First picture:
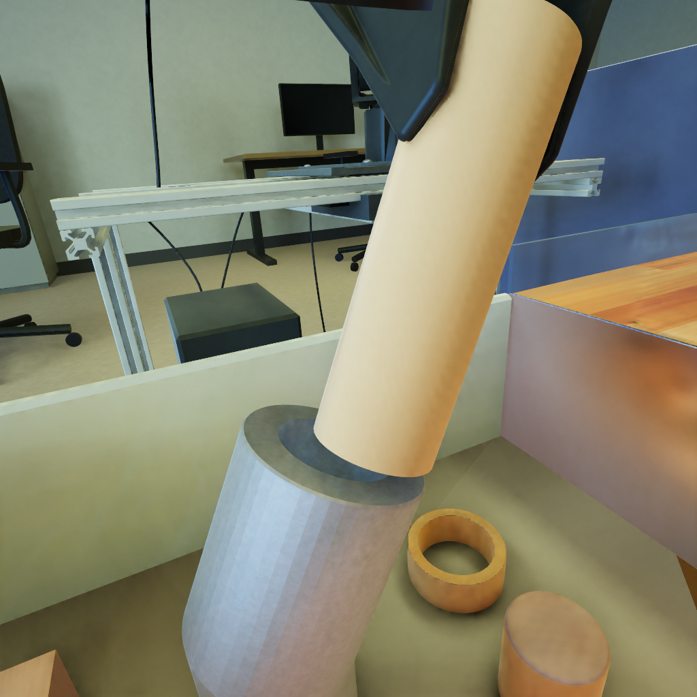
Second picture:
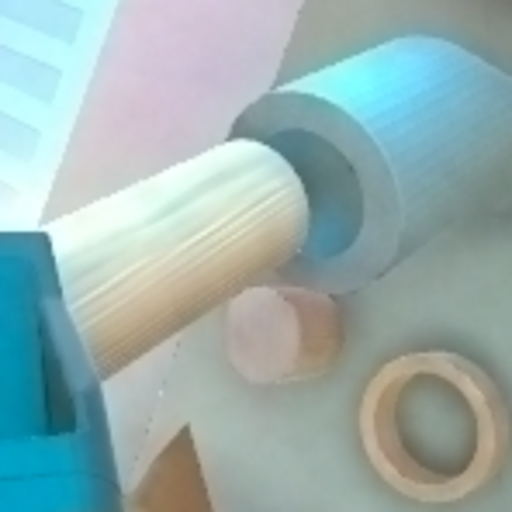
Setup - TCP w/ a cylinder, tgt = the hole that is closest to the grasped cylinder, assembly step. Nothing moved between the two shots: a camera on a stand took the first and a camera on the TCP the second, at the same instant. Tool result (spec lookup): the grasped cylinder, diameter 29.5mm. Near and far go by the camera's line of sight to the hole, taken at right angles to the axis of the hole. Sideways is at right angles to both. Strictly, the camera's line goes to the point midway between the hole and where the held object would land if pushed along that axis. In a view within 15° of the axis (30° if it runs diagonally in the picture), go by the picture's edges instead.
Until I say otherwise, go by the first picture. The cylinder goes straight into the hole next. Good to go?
No. Swing the cylinder's rear end 2° right, pivoting on its leading end. Move the cylinder 8.3 mm left and 5.3 mm to the far side. Then push it straight in.
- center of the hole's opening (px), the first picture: x=335, y=446
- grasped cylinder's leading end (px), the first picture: x=373, y=443
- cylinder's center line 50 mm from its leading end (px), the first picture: x=440, y=237
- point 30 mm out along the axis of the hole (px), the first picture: x=374, y=337
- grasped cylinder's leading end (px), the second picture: x=253, y=202
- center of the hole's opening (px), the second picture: x=305, y=194
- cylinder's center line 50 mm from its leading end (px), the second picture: x=100, y=287
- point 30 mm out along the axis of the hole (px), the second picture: x=221, y=241
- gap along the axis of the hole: 6.6 mm
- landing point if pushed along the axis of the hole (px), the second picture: x=270, y=193
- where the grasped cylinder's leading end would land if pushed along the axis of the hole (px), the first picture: x=364, y=467
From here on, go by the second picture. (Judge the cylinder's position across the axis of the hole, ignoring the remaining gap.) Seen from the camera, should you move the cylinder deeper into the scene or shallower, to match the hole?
Shallower
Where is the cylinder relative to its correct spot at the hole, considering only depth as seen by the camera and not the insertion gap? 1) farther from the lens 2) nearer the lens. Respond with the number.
1
